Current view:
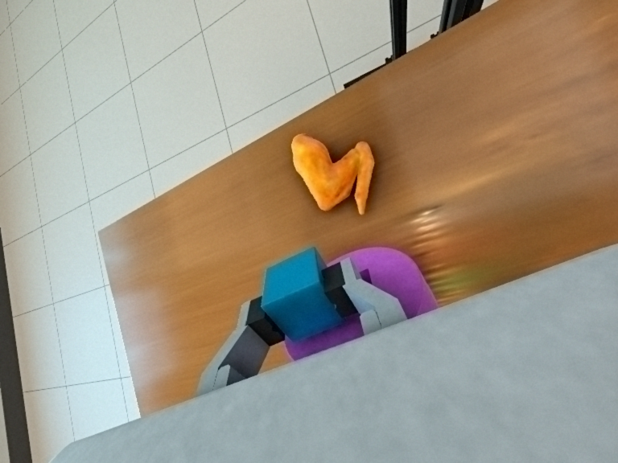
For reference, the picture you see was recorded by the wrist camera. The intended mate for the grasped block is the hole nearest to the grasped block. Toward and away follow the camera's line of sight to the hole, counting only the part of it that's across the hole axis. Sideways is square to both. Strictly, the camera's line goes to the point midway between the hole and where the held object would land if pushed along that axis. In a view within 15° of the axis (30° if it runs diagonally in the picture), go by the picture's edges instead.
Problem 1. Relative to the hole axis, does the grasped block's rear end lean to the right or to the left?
Right
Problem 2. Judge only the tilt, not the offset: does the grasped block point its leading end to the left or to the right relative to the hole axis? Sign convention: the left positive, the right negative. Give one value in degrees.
3
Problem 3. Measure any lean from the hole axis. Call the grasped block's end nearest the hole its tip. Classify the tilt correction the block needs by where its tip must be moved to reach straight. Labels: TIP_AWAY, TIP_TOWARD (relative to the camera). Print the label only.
TIP_TOWARD
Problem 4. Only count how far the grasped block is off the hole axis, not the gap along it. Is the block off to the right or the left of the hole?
It's off to the left.
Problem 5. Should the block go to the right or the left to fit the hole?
It should go to the right.
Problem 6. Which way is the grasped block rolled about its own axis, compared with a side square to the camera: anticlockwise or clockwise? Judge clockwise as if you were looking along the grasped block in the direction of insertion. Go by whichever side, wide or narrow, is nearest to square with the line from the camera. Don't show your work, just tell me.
Clockwise
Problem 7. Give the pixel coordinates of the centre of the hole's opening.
[344, 298]
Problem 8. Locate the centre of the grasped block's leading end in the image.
[316, 311]
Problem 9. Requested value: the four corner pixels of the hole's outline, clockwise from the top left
[319, 290], [368, 268], [378, 308], [318, 332]
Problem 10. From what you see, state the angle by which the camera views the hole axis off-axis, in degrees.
52°
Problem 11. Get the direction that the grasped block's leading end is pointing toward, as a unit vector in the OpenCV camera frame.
[0.46, 0.76, 0.46]
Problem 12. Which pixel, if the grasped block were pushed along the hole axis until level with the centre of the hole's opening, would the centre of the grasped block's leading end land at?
[322, 317]
